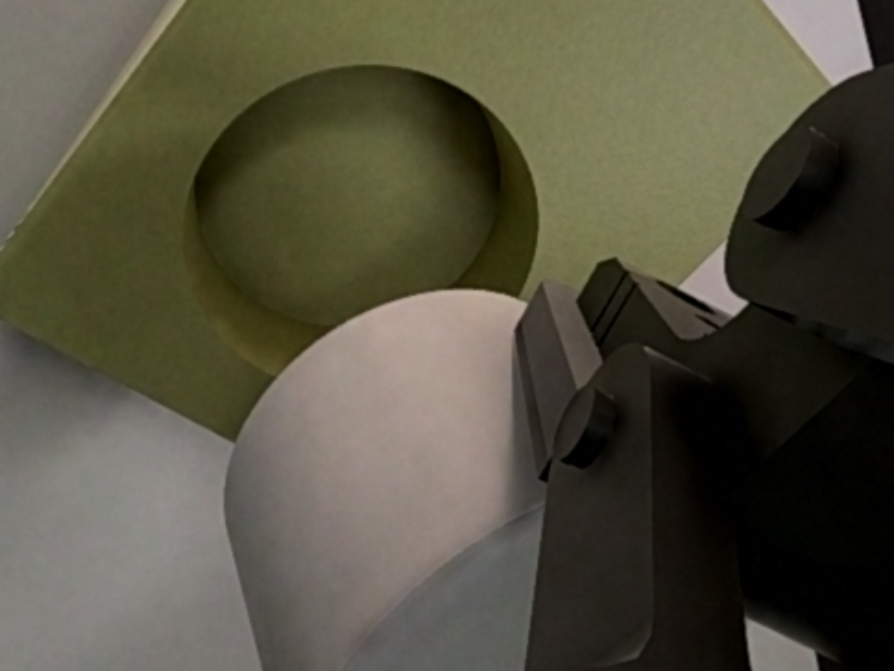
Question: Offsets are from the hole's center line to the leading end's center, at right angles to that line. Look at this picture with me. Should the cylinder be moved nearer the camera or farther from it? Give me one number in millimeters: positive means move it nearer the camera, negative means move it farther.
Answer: +22.9 mm
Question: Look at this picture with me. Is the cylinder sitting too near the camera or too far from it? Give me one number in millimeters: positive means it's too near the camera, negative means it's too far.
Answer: -22.9 mm
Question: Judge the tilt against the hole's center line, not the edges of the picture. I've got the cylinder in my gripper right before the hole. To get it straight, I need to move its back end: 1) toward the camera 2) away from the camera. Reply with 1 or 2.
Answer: 1
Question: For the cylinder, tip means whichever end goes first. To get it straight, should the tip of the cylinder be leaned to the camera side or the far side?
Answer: Lean it 4° to the far side.
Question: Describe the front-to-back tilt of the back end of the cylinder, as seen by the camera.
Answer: Leaning away from the camera
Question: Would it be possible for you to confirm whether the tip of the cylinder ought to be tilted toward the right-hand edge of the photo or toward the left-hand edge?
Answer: It ought to be tilted toward the right-hand edge.
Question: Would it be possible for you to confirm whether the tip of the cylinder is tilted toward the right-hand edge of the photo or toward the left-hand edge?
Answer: It is tilted toward the left-hand edge.
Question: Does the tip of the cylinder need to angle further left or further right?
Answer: Further right
